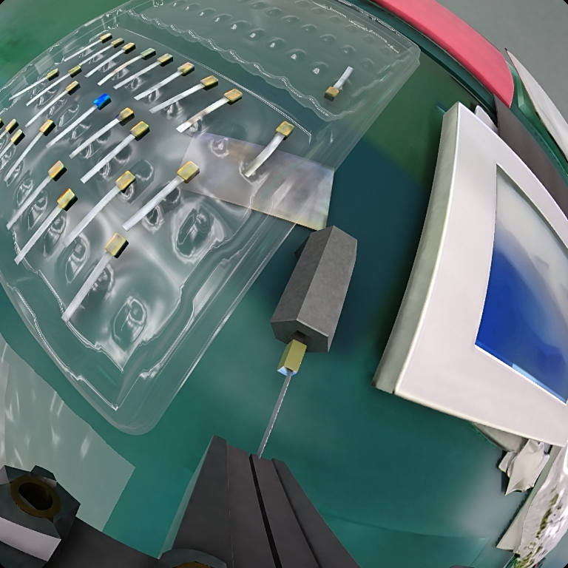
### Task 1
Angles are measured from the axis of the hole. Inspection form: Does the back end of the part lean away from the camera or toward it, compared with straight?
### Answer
The back end leans 2° toward the camera.
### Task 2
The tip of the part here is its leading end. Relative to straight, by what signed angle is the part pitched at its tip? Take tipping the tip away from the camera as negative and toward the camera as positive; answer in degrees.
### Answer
-2°
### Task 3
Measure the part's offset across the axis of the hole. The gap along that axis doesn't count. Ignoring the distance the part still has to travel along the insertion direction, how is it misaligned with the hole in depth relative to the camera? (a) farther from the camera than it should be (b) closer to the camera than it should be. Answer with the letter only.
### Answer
a
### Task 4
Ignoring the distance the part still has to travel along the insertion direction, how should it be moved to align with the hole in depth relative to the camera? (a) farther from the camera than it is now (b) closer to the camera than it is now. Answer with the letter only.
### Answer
b
